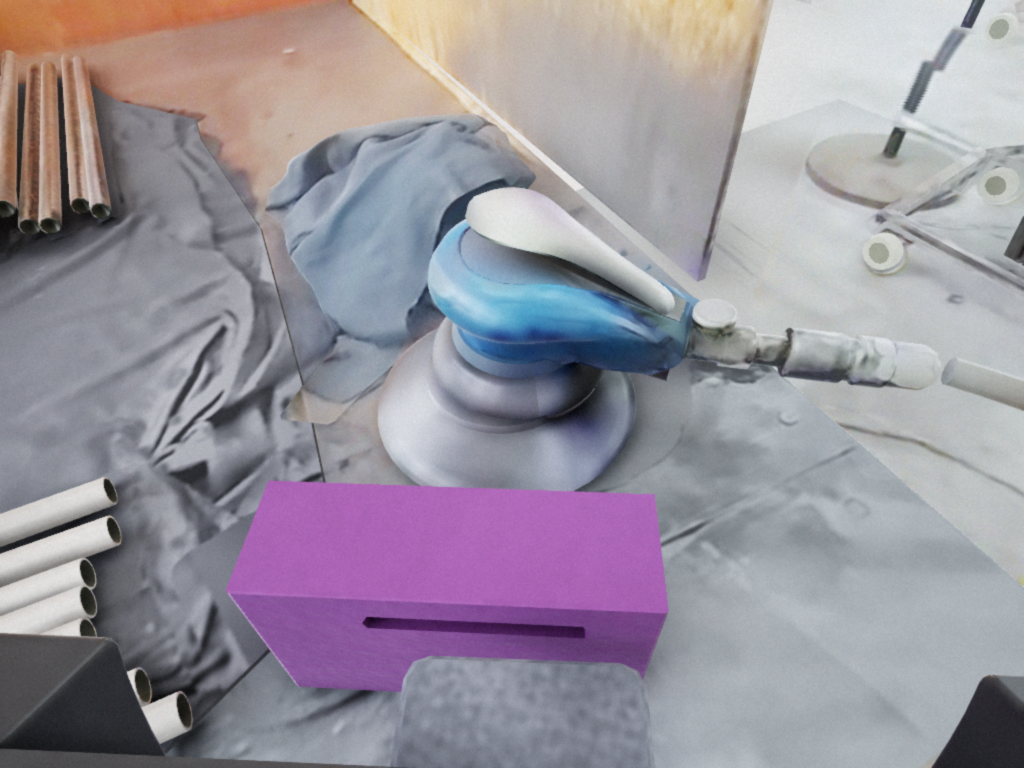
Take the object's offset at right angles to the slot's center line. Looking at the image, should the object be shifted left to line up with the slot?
Yes
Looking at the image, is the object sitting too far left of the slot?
No
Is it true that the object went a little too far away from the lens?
No
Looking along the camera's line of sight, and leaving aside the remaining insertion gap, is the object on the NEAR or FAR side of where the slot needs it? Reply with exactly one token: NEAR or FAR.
NEAR
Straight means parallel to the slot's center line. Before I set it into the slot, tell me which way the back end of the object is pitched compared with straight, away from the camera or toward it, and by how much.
Toward the camera by 2°
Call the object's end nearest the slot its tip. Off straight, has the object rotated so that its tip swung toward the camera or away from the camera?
Away from the camera
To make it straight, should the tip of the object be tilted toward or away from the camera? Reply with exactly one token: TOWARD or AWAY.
TOWARD
